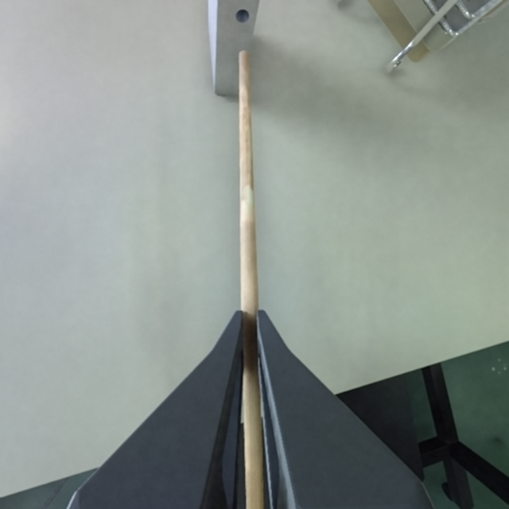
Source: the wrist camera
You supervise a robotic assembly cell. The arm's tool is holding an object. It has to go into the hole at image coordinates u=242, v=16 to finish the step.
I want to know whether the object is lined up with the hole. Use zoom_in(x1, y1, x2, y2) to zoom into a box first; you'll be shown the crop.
zoom_in(180, 0, 310, 130)
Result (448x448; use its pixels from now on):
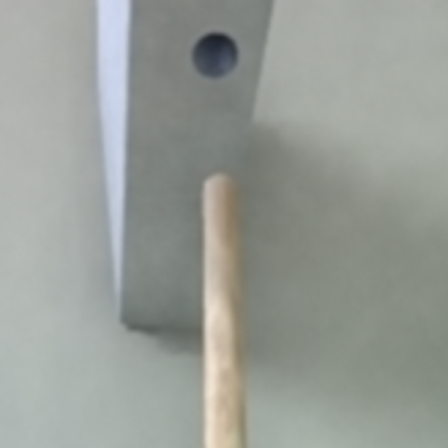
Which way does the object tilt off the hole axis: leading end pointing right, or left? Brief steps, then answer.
Leading end at (220, 186)
20 mm back along its center line: (224, 341)
If it were straight, that would be at (234, 339)
The difference has a component of 10.0 px left
At about 7.76 px/mm, that's 10.0 / 7.76 = 1.3 mm
Its back end leans asin(1.3 / 20) = 4° that way, so its leading end points right
So: right
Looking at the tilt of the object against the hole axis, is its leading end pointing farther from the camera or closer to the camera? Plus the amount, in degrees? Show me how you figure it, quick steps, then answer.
If it were straight, the object would be seen about 50° from end-on
It's seen about 51° from end-on
Its back end leans 51 - 50 = 1° farther from the camera, so its leading end points closer to the camera
So: closer, 1°
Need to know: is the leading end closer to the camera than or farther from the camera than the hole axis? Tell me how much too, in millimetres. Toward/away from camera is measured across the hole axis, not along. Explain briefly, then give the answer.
Leading end at (220, 186), hole at (215, 55)
Gap along the axis ≈ 8.2 mm
Pushed straight in, it lands at (215, 124)
Its miss has a component of 67.5 px farther from the camera
Scale that way ≈ 7.62 px/mm
Offset = 67.5 / 7.62 = 8.9 mm
So: farther, 8.9 mm
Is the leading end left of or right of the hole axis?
left
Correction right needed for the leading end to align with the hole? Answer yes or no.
yes
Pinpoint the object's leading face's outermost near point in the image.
(219, 172)
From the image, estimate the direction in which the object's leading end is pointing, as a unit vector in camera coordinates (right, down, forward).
[-0.03, -1.00, 0.00]
